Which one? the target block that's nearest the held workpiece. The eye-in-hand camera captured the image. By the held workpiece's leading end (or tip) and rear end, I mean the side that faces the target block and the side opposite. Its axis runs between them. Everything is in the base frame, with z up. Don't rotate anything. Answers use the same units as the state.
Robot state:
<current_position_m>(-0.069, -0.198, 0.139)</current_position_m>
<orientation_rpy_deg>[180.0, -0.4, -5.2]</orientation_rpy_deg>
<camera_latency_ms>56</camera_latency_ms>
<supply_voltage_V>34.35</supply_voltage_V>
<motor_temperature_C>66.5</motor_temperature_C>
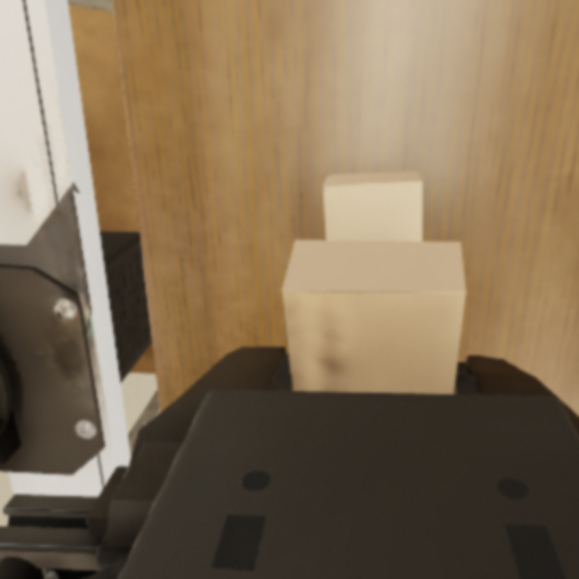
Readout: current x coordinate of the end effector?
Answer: -0.069 m
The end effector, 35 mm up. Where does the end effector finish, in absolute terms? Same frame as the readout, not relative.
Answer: (-0.069, -0.198, 0.174)
